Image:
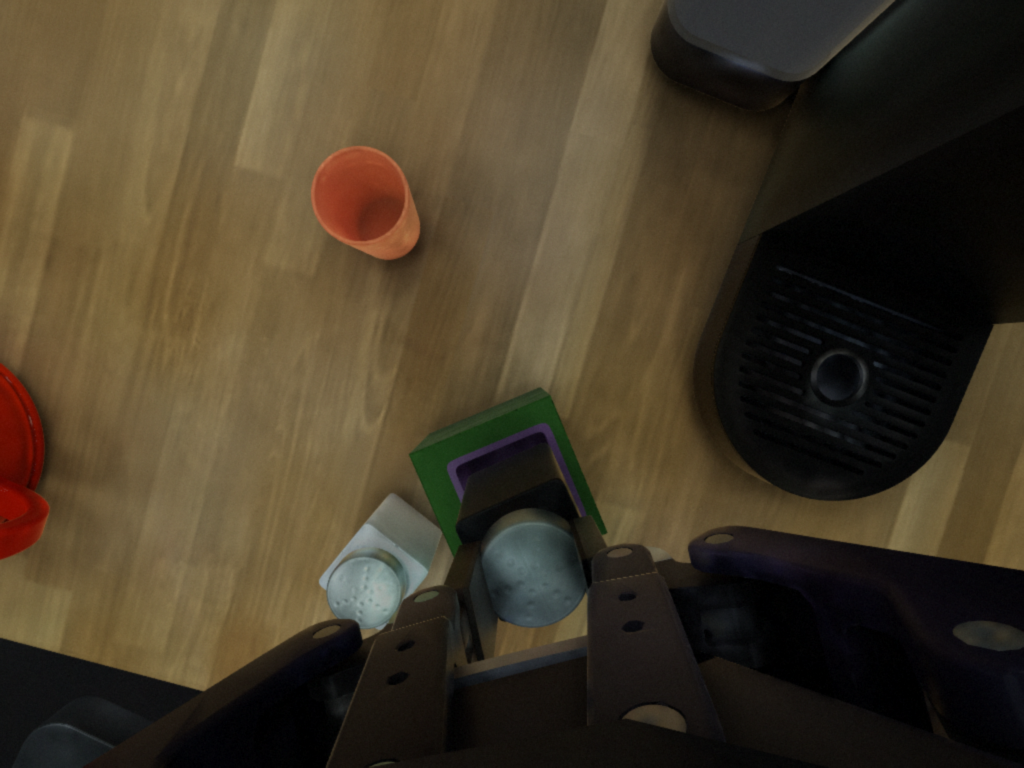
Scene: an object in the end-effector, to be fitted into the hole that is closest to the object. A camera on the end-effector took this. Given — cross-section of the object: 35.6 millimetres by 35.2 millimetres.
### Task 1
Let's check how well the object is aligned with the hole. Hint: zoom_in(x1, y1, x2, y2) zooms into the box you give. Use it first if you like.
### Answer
zoom_in(380, 380, 640, 640)
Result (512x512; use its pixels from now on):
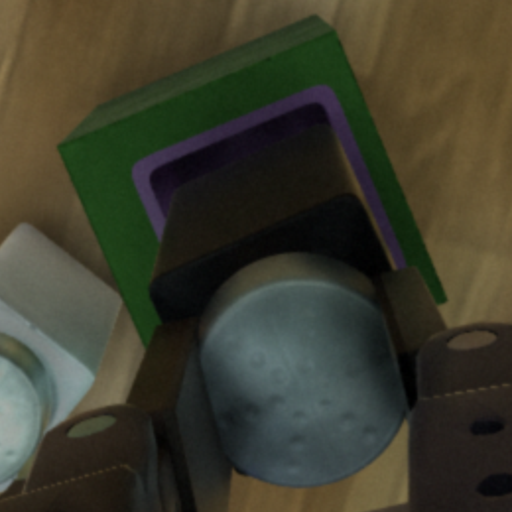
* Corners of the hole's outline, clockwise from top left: (144, 172), (322, 97), (394, 270), (218, 343)

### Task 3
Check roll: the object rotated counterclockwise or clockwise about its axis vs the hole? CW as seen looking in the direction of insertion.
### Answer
Counterclockwise

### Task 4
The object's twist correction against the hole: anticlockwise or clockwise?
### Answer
The twist correction is clockwise.

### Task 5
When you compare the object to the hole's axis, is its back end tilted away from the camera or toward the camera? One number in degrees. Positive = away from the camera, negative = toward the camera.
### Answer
3

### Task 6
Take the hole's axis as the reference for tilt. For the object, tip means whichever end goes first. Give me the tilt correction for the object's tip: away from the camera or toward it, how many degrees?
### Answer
Away from the camera, 3°
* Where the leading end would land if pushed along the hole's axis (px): (282, 220)
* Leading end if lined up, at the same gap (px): (271, 231)
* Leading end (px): (284, 230)

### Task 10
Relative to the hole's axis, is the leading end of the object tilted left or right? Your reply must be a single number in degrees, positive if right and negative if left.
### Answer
1
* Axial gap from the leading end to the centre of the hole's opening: 7.9 mm
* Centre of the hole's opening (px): (270, 221)
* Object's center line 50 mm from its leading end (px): (296, 337)

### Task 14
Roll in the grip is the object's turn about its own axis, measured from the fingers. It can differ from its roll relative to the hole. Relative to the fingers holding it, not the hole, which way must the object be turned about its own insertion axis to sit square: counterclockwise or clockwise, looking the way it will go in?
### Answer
Clockwise
